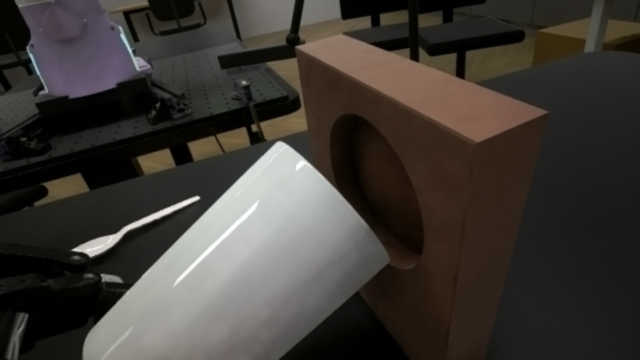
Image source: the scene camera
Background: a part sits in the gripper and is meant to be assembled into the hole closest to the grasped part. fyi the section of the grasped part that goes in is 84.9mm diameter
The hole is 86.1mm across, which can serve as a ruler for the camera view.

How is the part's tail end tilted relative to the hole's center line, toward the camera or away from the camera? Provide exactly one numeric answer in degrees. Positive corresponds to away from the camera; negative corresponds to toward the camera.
12
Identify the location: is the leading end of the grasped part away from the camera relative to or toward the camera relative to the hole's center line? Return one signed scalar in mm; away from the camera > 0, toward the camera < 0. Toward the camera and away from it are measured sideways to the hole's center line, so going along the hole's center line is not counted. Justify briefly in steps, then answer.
Leading end at (332, 200), hole at (369, 192)
Gap along the axis ≈ 18.0 mm
Pushed straight in, it lands at (361, 188)
Its miss has a component of 5.6 px away from the camera
Scale that way ≈ 0.76 px/mm
Offset = 5.6 / 0.76 = 7.4 mm
=> 7.4
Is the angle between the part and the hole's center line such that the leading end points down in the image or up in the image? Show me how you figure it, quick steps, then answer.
Leading end at (332, 200)
50 mm back along its center line: (262, 267)
If it were straight, that would be at (243, 239)
The difference has a component of 33.8 px down in the image
At about 2.01 px/mm, that's 33.8 / 2.01 = 16.8 mm
Its tail end leans asin(16.8 / 50) = 20° that way, so its leading end points up in the image
=> up
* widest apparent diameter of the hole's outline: 167 px
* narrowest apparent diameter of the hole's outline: 70 px
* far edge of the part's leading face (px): (322, 201)
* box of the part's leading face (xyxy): [278, 140, 391, 260]
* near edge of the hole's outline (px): (409, 176)
